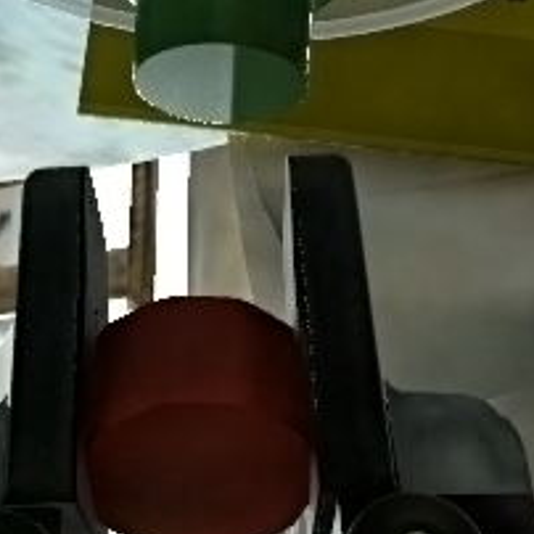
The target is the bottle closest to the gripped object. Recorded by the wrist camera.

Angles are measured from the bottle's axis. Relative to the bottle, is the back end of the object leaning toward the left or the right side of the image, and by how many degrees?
Toward the right side, 4 degrees
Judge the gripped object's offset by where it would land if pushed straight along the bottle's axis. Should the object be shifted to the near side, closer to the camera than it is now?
Yes
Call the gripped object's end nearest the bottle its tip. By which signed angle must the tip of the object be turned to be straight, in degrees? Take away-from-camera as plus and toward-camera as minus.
-30°
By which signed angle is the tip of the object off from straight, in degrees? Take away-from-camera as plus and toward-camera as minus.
+30°
